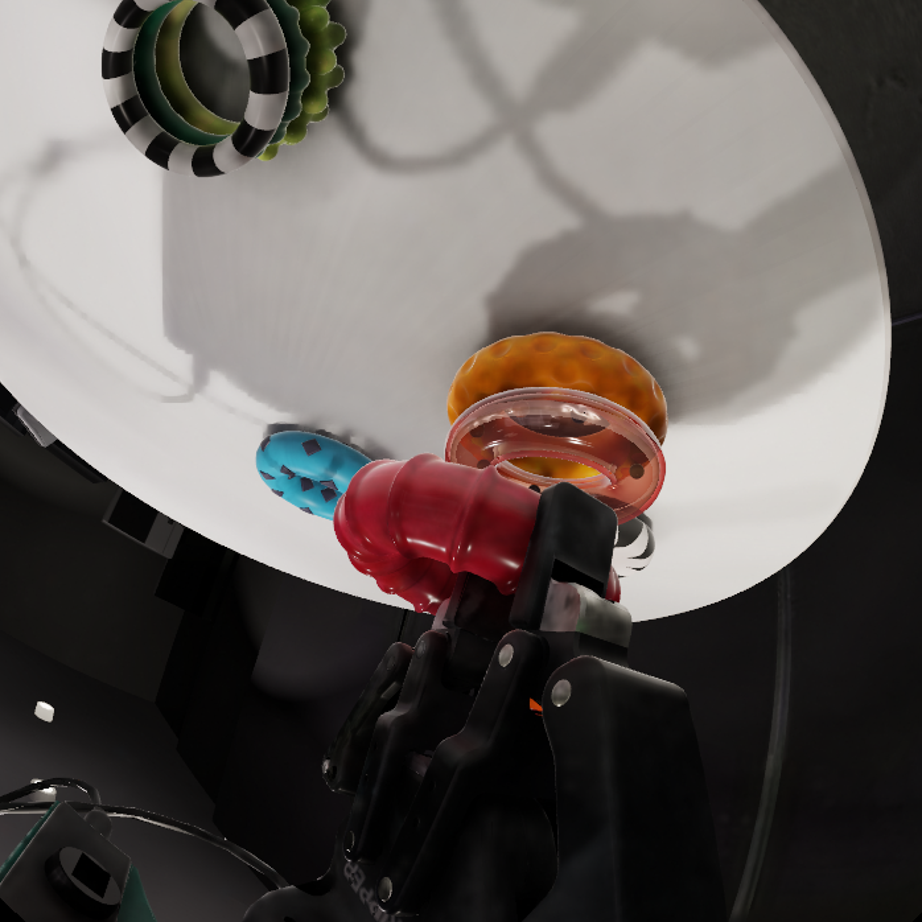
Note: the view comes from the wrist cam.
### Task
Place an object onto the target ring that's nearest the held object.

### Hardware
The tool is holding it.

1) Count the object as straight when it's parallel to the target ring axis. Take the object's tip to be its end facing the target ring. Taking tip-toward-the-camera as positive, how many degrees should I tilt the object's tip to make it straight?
5 degrees
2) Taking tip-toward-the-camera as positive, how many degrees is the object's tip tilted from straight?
-5 degrees
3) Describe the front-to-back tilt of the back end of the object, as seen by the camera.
Leaning toward the camera
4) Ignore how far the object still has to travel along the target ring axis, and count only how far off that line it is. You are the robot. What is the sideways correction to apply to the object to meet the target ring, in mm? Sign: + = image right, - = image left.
+19 mm
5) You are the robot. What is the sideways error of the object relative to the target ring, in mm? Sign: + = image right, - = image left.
-19 mm
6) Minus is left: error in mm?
-19 mm
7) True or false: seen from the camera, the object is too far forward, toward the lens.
True
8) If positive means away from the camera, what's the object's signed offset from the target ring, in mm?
-3 mm
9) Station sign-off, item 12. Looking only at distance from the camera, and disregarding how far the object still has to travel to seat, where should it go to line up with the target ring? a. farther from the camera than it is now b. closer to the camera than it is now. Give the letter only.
a
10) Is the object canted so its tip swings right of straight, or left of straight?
Right
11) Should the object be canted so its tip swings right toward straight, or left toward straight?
Left
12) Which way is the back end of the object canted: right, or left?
It's canted left.
